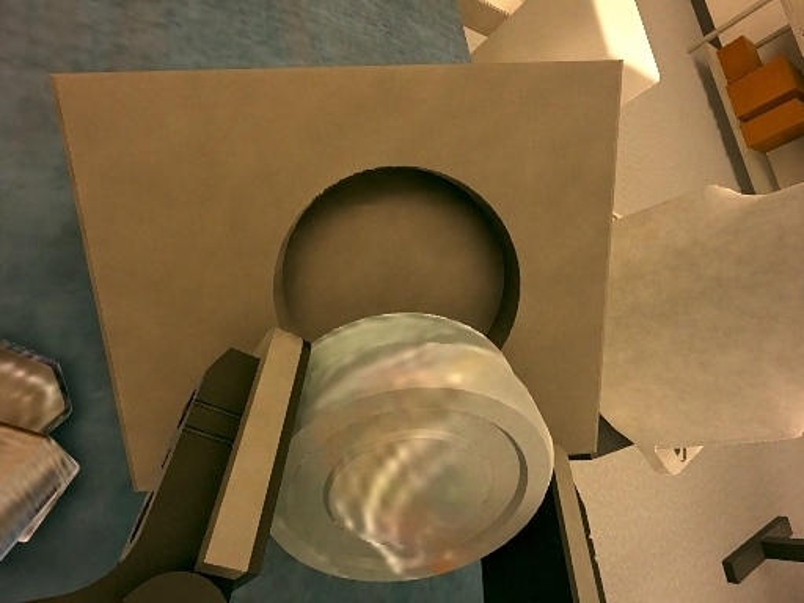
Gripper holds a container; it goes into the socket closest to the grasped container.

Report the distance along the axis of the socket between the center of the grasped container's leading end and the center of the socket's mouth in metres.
Hard to tell from nearly end-on: roughly 0.0100 to 0.0220 m. A side view would help.
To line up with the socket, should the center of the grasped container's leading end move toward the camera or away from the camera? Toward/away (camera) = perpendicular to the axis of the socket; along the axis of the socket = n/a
Toward
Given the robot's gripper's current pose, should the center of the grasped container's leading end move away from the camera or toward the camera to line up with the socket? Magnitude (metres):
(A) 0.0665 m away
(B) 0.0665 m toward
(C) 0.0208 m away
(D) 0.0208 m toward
D
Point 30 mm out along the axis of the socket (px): [413, 334]
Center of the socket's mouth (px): [399, 293]
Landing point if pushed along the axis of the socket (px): [391, 381]
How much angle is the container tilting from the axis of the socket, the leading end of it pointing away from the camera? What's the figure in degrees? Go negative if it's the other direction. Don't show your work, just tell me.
-16
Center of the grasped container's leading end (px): [396, 410]
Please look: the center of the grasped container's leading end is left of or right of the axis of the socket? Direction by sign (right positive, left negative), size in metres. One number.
-0.0064
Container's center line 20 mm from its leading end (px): [408, 488]
